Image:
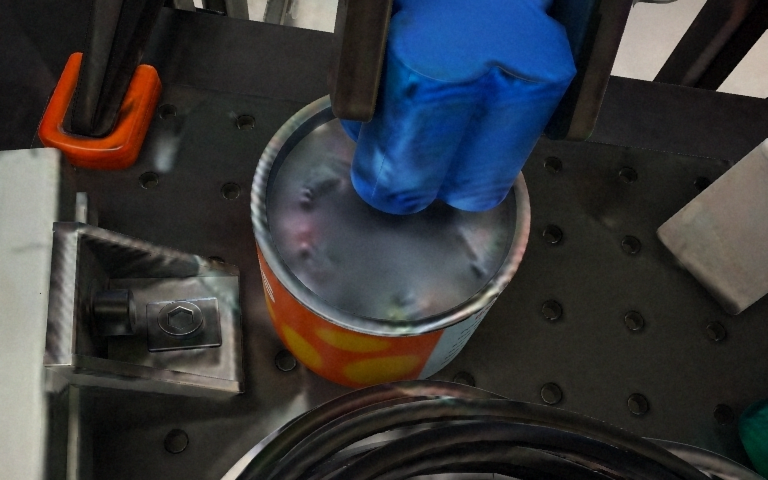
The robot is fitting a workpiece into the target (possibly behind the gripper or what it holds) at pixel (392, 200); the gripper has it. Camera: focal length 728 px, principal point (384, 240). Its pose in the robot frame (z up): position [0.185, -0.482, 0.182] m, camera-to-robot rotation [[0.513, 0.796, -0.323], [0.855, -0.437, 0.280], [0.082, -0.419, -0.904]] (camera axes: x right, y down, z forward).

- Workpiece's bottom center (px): (423, 147)
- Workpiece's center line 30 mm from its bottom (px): (460, 49)
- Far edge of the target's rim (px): (415, 99)
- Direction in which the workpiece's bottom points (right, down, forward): [-0.20, 0.53, 0.82]
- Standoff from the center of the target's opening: 5.9 mm
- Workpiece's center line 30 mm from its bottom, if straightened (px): (443, 64)
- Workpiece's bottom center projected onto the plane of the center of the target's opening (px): (420, 161)

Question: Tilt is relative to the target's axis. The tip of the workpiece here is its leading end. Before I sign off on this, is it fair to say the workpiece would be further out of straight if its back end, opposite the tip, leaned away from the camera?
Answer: Yes

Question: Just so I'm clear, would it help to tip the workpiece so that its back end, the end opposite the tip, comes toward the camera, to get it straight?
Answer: Yes

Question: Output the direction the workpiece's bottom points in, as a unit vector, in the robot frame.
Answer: [0.06, -0.17, -0.98]

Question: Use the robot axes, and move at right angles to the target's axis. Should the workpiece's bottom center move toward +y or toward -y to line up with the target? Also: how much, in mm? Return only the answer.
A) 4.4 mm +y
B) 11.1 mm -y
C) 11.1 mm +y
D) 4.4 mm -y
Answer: B

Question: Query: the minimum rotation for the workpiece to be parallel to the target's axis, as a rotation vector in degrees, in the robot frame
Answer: [10, 3, 0]

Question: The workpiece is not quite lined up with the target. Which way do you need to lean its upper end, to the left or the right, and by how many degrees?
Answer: To the left, 5.0°

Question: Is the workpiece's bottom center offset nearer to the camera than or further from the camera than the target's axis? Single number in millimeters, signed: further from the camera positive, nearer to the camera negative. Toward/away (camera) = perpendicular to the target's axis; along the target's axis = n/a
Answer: +11.8

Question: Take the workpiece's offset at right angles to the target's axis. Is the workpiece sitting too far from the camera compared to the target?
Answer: Yes
